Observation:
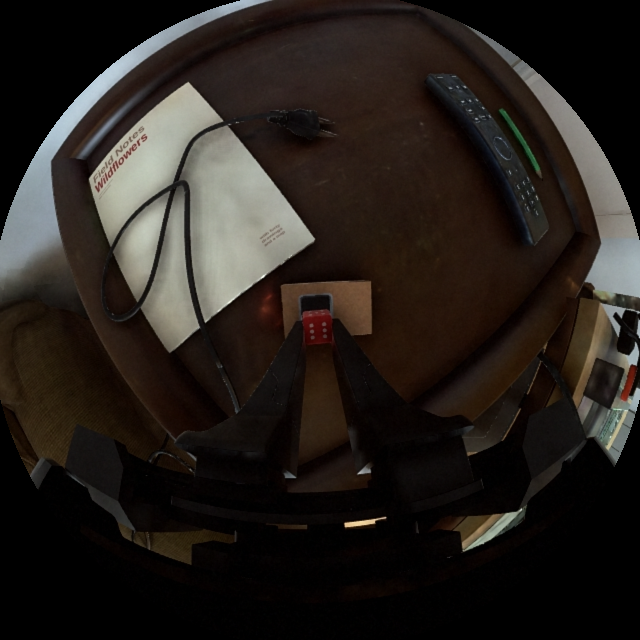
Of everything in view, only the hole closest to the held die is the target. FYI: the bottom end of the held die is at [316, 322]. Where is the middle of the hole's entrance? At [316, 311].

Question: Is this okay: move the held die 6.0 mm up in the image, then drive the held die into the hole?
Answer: No. Tilt the held die's tail end 5° up in the image, pivoting on its leading end. Twist it 2° clockwise, as seen from its tail end. Then make that move, and push it straight in.
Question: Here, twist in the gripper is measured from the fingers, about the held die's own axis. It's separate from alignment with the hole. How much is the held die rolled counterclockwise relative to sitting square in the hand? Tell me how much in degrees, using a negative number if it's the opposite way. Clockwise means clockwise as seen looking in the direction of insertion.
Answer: +2
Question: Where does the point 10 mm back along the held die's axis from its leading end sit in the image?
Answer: [317, 328]
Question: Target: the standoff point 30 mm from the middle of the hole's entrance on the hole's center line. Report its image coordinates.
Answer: [319, 322]
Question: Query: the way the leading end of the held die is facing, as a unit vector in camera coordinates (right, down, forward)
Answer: [-0.07, -0.27, 0.96]
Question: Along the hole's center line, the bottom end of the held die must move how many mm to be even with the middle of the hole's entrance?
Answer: Hard to tell when looking along the axis: probably 0 to 6 mm. A side view would settle it.
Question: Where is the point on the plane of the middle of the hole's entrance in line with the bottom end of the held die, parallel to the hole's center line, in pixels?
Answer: [316, 322]
